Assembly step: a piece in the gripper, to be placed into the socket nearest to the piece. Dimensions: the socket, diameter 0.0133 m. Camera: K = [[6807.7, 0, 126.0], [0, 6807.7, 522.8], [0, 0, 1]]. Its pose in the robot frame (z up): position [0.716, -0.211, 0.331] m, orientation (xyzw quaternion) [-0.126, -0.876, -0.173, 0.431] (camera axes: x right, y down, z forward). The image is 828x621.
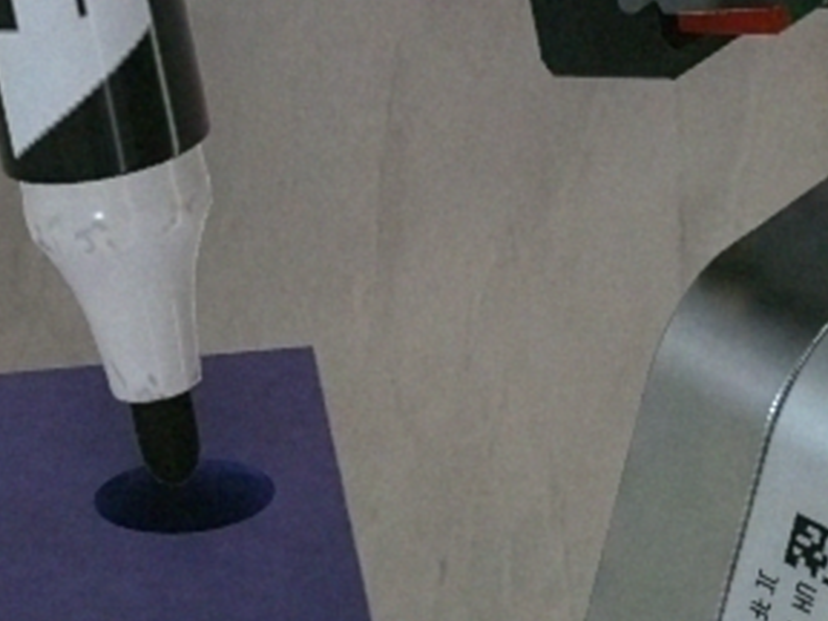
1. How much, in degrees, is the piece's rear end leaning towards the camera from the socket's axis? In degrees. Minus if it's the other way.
-4

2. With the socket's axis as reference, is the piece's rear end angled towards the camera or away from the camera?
Away

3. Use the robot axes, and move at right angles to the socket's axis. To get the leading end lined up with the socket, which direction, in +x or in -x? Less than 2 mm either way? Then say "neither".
neither

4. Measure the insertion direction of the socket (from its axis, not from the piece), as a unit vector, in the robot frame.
[0.00, 1.00, 0.00]

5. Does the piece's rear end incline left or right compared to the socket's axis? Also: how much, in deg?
7 degrees left

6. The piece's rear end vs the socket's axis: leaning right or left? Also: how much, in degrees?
7 degrees left

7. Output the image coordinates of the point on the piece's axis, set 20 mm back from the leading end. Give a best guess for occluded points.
(123, 226)

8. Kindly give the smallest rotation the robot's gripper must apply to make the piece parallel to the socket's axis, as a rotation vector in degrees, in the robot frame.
[-8, 0, -1]

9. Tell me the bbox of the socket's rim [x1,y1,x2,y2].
[93, 458, 275, 533]

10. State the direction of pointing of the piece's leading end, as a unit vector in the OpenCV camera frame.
[0.20, 0.92, 0.34]

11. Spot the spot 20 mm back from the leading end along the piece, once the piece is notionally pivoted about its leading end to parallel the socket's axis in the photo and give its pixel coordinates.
(159, 229)

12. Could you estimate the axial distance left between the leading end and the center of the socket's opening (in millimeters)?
1

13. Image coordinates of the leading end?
(178, 484)

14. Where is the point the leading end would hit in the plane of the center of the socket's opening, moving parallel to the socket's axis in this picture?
(179, 496)

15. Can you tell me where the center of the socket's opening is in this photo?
(184, 495)
